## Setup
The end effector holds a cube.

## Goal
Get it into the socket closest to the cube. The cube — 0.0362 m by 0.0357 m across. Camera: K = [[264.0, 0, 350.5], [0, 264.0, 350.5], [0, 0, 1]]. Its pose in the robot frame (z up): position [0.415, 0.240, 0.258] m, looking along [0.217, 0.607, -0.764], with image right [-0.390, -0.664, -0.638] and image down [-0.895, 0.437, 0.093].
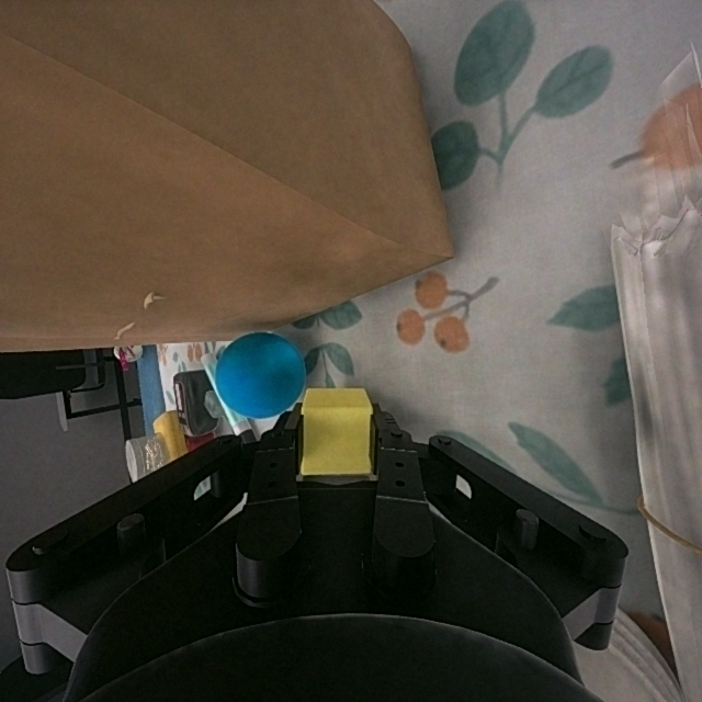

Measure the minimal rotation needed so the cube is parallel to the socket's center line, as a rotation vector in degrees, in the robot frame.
[0, 0, 0]

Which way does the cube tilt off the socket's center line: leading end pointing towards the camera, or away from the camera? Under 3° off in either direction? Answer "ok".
ok

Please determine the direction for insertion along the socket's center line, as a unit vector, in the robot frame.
[-0.84, 0.54, 0.00]

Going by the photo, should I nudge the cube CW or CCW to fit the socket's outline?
Nudge it 2° CW.

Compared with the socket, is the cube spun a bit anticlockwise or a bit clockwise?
anticlockwise

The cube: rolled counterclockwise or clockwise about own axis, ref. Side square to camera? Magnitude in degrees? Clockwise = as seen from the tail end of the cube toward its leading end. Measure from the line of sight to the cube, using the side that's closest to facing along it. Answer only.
Counterclockwise, 2°

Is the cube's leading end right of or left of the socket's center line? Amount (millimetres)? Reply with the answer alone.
Left, 0.6 mm

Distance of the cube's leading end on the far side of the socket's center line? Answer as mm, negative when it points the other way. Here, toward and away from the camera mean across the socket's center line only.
17.0

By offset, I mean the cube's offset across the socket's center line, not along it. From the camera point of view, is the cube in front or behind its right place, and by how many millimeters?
Behind, 17.0 mm
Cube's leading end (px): (335, 456)
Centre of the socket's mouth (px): (335, 497)
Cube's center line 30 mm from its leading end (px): (336, 407)
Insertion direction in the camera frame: [-0.03, 0.99, 0.14]
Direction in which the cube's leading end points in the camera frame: [-0.02, 0.99, 0.14]
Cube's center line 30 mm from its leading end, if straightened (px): (336, 407)
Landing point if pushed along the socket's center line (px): (335, 477)
